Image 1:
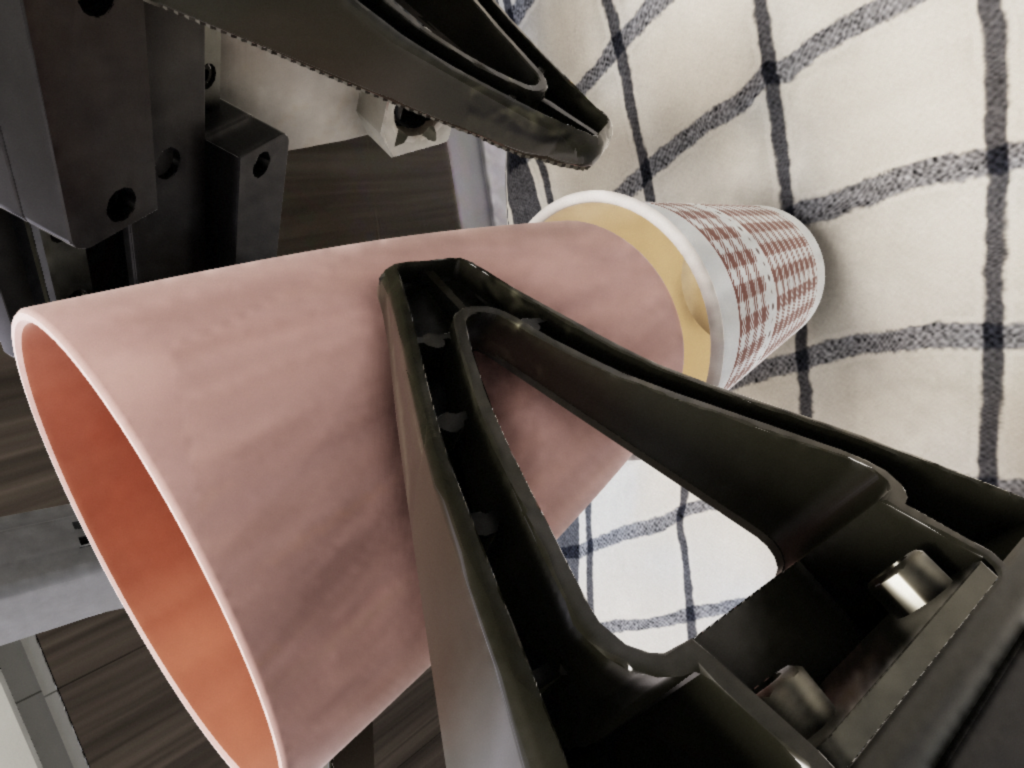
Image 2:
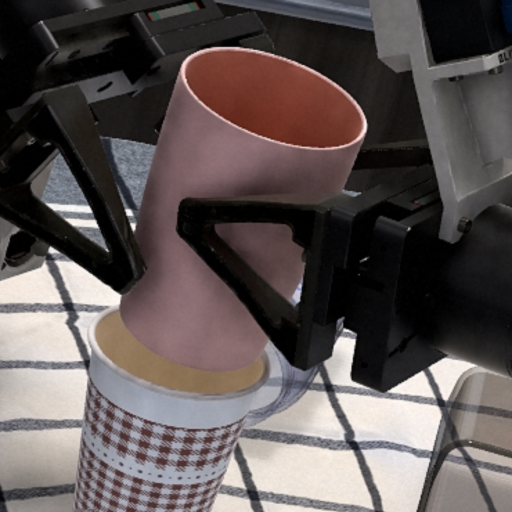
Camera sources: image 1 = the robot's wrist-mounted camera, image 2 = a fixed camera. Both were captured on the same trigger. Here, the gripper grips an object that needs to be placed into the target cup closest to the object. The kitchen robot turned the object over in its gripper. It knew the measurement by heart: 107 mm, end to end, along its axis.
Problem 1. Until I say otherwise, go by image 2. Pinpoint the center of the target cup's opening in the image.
(180, 346)

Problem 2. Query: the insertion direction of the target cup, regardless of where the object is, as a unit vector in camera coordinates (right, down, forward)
[-0.22, 0.86, 0.46]

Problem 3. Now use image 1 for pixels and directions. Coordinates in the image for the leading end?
(580, 335)

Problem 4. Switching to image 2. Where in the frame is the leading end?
(190, 329)

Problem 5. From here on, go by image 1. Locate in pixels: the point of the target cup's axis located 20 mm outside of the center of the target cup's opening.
(541, 351)

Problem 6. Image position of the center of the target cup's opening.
(592, 333)

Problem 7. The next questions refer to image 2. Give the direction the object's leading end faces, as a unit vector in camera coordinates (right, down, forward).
[-0.30, 0.81, 0.50]

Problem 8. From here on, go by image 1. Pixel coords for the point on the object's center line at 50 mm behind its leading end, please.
(438, 409)

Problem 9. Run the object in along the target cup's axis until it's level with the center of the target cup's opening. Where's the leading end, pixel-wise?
(599, 329)

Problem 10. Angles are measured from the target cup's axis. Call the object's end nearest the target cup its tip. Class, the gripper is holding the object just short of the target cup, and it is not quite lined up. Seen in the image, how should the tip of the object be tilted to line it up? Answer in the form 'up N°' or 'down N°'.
down 5°

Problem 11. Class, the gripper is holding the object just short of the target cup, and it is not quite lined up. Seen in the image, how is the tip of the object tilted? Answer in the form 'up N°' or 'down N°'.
up 5°

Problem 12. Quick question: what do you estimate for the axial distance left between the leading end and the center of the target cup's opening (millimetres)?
7.5 mm

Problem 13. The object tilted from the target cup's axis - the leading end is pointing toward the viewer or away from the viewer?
Away

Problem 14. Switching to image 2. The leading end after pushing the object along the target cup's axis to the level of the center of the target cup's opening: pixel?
(186, 346)

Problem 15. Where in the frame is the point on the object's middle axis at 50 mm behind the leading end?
(228, 223)

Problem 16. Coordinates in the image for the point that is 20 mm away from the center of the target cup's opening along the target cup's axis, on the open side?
(191, 302)

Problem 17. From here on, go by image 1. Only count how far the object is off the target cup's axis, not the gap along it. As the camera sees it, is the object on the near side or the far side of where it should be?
the near side
